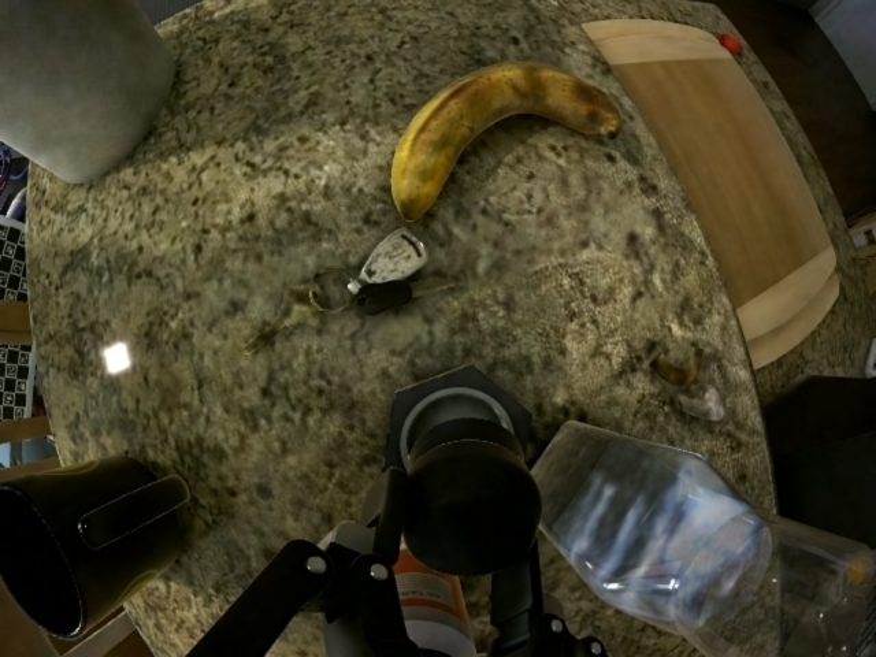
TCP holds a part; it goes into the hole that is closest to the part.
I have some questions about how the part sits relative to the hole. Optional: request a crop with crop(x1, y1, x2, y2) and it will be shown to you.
crop(290, 360, 560, 630)
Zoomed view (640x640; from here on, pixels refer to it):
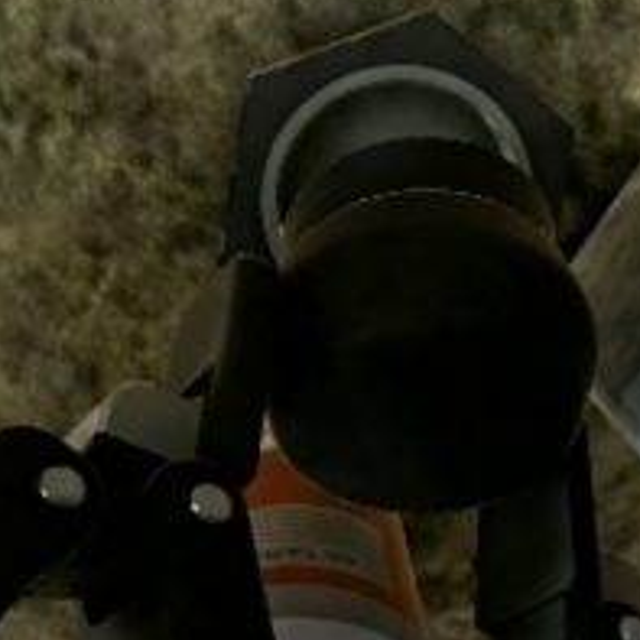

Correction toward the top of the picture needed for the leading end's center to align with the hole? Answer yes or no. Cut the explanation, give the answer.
Yes

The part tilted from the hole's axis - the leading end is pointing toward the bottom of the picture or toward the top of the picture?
Up

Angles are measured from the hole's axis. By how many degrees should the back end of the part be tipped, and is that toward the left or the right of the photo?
5°, toward the right.
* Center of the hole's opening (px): x=399, y=201
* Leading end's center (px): x=418, y=249
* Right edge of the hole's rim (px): x=520, y=197
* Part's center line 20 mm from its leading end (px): x=422, y=327
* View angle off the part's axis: 40 degrees
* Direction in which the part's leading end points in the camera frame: [0.03, -0.34, 0.94]

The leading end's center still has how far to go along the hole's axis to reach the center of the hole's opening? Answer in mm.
Unclear from nearly end-on: probably 22 to 42 mm. A look from the side would help.
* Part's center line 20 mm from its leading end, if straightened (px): x=435, y=278
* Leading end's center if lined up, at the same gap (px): x=415, y=227
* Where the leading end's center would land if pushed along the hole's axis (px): x=402, y=220
